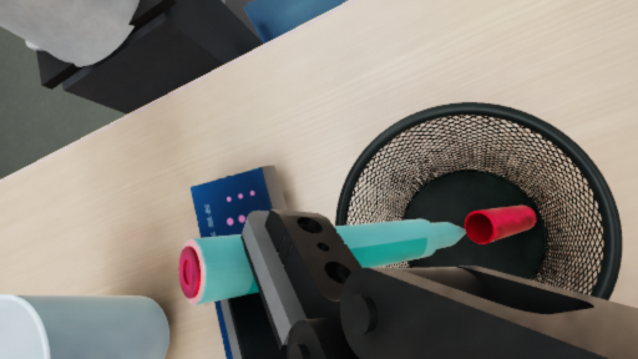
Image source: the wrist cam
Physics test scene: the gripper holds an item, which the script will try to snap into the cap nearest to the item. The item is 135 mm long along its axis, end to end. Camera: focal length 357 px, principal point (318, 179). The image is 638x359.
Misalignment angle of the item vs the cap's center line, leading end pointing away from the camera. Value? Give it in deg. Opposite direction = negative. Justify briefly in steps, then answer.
Leading end at (463, 231)
50 mm back along its center line: (400, 240)
If it were straight, that would be at (391, 248)
The difference has a component of 10.2 px nearer to the camera
At about 1.78 px/mm, that's 10.2 / 1.78 = 5.7 mm
Its tail end leans asin(5.7 / 50) = 7° that way, so its leading end points further from the camera
=> +7
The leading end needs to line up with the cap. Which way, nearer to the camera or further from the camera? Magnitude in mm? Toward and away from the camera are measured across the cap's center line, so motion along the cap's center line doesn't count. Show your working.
Leading end at (463, 231), cap at (479, 227)
Gap along the axis ≈ 6.0 mm
Pushed straight in, it lands at (470, 230)
Its miss has a component of 8.9 px further from the camera
Scale that way ≈ 1.82 px/mm
Offset = 8.9 / 1.82 = 4.9 mm
=> 4.9 mm nearer
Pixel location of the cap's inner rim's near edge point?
(492, 224)
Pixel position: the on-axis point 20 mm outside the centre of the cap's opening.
(454, 233)
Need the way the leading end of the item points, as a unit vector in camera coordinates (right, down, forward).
[0.76, 0.02, 0.65]
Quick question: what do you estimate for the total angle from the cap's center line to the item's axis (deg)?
7
